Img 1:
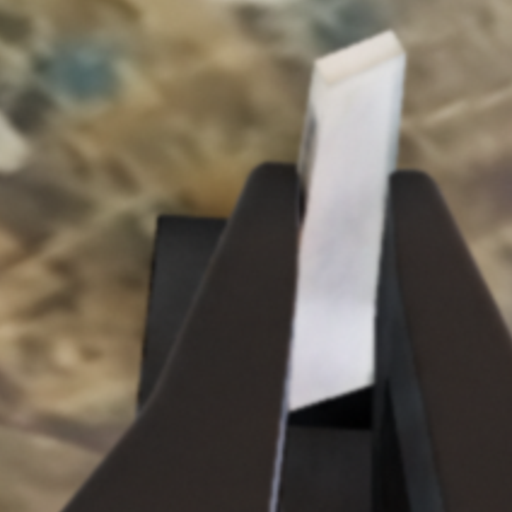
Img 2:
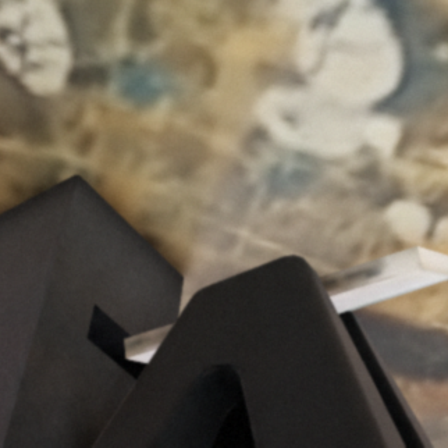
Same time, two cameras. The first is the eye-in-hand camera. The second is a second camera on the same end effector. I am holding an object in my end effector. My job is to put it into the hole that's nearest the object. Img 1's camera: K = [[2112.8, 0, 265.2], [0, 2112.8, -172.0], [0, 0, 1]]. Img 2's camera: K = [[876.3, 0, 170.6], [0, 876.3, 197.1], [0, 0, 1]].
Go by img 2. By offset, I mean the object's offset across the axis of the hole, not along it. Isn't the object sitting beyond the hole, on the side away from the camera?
No
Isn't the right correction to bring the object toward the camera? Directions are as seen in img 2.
No
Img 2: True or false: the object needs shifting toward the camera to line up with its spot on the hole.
False
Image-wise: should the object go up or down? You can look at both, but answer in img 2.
Up
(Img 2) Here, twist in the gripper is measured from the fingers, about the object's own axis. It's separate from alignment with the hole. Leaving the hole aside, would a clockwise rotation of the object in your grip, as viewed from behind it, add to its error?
No
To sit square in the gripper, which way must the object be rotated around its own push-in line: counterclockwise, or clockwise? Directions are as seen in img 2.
It must be rotated clockwise, by 24.0 degrees.
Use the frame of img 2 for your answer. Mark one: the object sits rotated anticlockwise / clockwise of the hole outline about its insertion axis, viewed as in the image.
anticlockwise
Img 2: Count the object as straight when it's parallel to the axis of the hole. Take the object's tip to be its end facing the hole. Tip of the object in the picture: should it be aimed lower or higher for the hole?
lower
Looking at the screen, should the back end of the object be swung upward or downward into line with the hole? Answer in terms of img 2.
upward
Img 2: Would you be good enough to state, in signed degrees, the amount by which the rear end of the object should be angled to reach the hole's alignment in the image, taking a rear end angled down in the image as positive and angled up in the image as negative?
-2.1°
